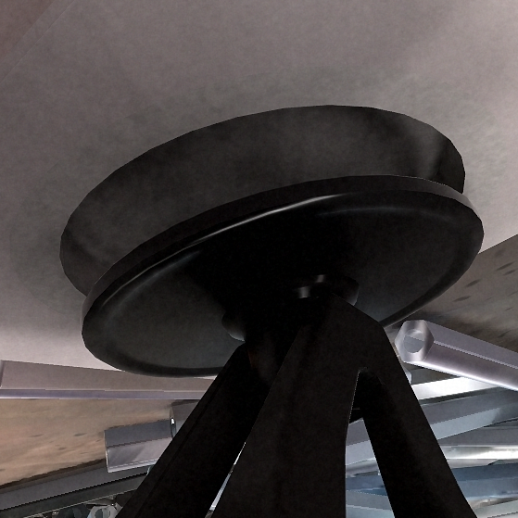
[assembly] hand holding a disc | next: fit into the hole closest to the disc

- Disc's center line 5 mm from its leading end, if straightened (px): (291, 312)
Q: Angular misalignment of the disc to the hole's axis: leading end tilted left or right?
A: Left
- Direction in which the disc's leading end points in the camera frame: [-0.26, -0.87, 0.41]
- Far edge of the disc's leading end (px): (299, 344)
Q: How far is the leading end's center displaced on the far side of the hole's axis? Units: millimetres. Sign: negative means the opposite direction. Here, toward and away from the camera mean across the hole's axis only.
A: 4.0
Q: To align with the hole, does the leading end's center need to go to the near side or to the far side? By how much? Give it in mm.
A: 4.0 mm to the near side
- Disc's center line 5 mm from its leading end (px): (292, 312)
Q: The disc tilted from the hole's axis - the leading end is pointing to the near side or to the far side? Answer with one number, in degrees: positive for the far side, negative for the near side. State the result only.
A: -1
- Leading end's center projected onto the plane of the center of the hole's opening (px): (275, 248)
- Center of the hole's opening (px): (270, 239)
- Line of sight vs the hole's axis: 63 deg
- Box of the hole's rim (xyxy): [59, 104, 465, 321]
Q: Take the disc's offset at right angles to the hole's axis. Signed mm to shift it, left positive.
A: 0.6 mm
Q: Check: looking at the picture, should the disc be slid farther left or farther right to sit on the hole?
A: Farther left
